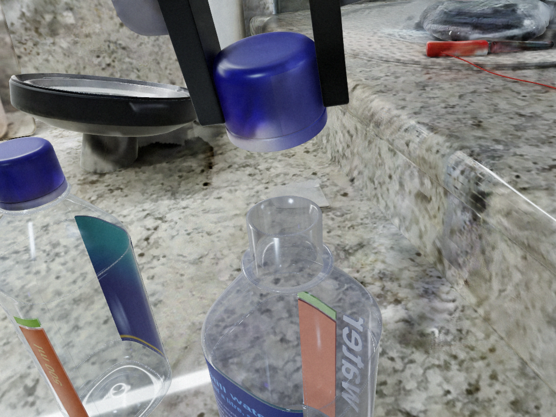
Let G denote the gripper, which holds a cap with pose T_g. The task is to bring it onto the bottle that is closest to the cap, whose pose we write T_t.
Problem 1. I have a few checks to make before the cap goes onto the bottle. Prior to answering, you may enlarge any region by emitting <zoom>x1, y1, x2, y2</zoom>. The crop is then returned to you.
<zoom>140, 60, 410, 330</zoom>
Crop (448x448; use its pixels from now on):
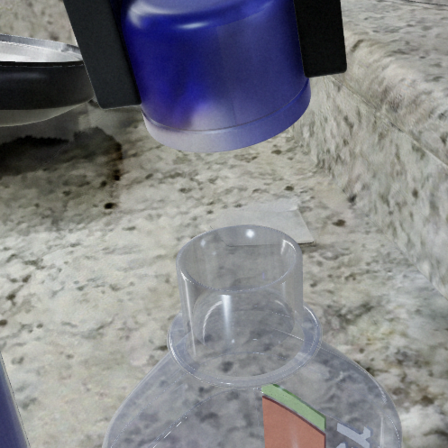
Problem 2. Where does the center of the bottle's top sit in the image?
(238,257)
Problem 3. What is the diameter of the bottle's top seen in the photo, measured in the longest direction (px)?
127 px
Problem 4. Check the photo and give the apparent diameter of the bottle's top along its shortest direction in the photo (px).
71 px
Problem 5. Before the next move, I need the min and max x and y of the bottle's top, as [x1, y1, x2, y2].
[175, 224, 303, 295]
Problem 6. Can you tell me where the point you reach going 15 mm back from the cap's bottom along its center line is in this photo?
(211,29)
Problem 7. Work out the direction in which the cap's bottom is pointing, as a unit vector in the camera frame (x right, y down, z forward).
[0.18, 0.74, 0.64]
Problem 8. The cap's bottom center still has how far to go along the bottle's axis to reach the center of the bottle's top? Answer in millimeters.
29.7 mm
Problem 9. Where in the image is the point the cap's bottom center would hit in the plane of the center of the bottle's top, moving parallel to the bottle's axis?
(237,241)
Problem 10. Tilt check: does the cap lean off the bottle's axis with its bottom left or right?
right
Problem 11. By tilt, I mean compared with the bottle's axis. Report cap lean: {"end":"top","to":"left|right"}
{"end":"top","to":"left"}
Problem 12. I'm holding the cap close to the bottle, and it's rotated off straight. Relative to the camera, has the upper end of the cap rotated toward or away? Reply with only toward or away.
toward
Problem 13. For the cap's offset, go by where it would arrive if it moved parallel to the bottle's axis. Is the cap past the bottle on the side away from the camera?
Yes
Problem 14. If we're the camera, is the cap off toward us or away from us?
away from us
